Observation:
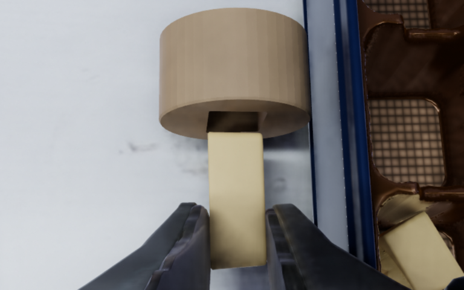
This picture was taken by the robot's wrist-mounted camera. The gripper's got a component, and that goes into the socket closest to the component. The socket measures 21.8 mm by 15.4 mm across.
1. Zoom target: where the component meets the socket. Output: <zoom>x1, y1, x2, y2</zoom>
<zoom>100, 50, 340, 290</zoom>
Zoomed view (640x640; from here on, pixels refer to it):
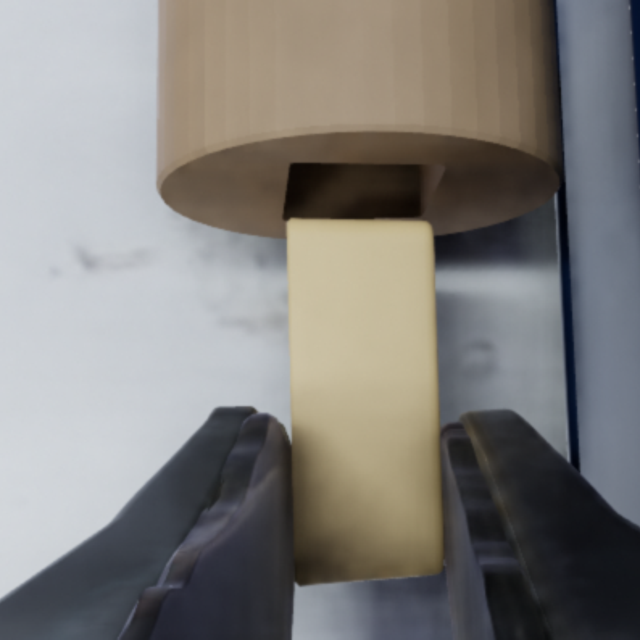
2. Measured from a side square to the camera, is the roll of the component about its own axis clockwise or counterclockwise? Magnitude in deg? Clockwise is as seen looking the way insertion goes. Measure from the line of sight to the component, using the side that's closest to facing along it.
Clockwise, 1°
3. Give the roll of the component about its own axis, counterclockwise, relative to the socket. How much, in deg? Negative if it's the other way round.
4
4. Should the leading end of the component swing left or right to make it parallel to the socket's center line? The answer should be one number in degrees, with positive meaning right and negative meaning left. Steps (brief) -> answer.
Leading end at (358, 227)
30 mm back along its center line: (368, 517)
If it were straight, that would be at (365, 517)
The difference has a component of 3.4 px right
At about 9.88 px/mm, that's 3.4 / 9.88 = 0.3 mm
Its rear end leans asin(0.3 / 30) = 1° that way, so its leading end points left
Final answer: 1
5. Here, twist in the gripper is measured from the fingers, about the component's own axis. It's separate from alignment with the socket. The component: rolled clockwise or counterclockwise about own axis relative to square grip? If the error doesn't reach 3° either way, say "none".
none
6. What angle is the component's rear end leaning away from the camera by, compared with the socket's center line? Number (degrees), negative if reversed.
7
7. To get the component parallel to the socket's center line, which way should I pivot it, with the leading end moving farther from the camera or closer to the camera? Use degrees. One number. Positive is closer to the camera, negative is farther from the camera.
-7
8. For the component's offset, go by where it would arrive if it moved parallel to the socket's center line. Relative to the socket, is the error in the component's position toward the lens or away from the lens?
Away from the lens
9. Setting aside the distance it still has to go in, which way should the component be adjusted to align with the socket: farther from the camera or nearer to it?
Nearer
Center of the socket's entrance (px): (359, 193)
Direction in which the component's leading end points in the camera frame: [-0.03, -0.99, 0.11]
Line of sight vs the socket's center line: 74°
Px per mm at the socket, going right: 9.6
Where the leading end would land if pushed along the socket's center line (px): (358, 199)
